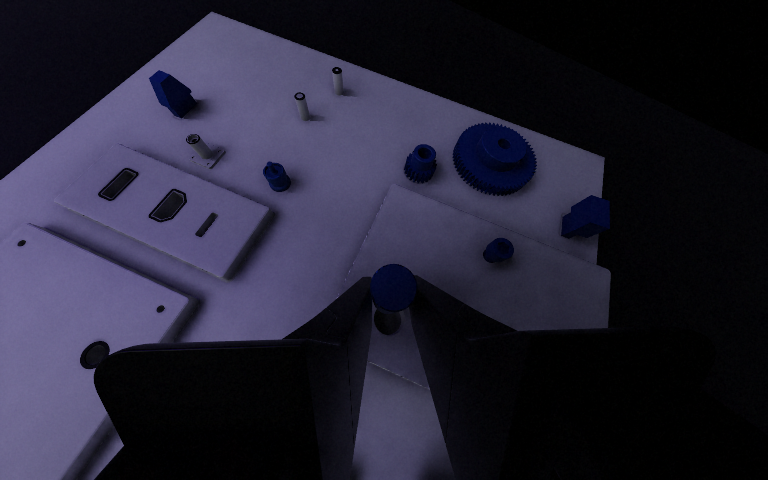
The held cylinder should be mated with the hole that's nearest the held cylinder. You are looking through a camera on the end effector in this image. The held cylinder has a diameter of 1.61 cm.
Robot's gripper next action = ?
Swing the held cylinder's tail end 3° right and 3° up in the image, pivoting on its leading end. Shift the held cylinder 1.4 mm right and 9.9 mm down in the image. Then push it straight in.
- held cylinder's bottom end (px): [388, 298]
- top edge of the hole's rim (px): [389, 302]
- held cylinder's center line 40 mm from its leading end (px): [392, 290]
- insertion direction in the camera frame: [-0.08, 0.35, 0.93]
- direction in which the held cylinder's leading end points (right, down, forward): [-0.02, 0.31, 0.95]
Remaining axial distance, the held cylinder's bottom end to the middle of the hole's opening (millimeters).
Unclear when looking along the axis: roughly 2 to 17 mm. A look from the side would settle it.
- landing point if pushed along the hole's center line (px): [386, 299]
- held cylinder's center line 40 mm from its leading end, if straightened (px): [398, 284]
